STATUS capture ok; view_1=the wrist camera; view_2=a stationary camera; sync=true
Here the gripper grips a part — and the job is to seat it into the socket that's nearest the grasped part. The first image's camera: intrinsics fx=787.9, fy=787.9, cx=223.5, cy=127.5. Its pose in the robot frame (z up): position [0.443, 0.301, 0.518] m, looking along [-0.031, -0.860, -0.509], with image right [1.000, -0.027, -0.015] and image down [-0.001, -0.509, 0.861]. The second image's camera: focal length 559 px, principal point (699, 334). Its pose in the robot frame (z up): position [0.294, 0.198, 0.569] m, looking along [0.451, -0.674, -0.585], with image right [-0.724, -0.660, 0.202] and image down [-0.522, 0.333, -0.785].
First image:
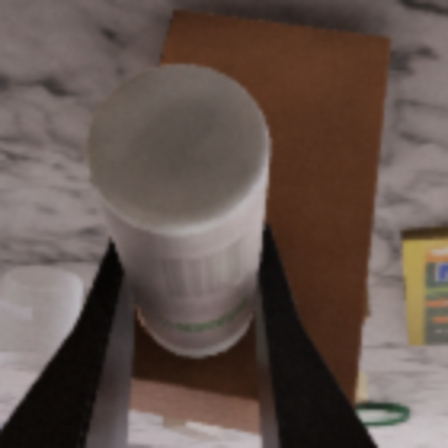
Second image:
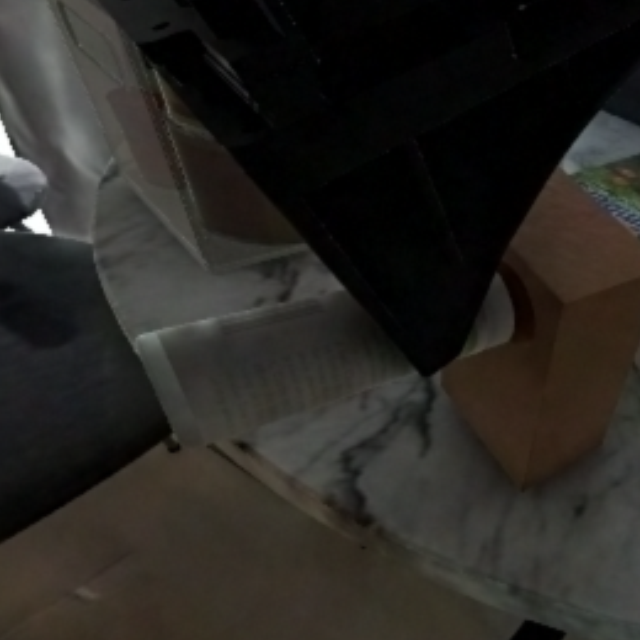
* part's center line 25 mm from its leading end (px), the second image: (412, 323)
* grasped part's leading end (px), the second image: (490, 301)
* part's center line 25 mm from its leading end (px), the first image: (193, 263)
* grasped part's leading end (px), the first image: (197, 298)
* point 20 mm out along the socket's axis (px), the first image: (192, 267)
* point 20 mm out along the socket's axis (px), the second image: (451, 322)
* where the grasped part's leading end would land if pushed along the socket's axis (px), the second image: (507, 296)

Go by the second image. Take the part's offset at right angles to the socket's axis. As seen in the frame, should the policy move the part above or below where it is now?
Below

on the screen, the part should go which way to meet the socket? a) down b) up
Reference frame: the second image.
a
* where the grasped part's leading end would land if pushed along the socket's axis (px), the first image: (199, 306)
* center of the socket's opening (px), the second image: (508, 303)

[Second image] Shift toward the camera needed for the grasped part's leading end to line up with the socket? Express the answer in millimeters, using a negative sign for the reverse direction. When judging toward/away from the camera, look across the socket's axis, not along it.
-1.4
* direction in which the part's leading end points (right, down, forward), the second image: [0.67, -0.30, 0.68]
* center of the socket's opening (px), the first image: (197, 295)

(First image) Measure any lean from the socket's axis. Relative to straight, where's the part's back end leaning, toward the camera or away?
It's leaning toward the camera.

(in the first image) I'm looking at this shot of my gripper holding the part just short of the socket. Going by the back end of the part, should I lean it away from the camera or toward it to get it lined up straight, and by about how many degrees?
Away from the camera, 2°
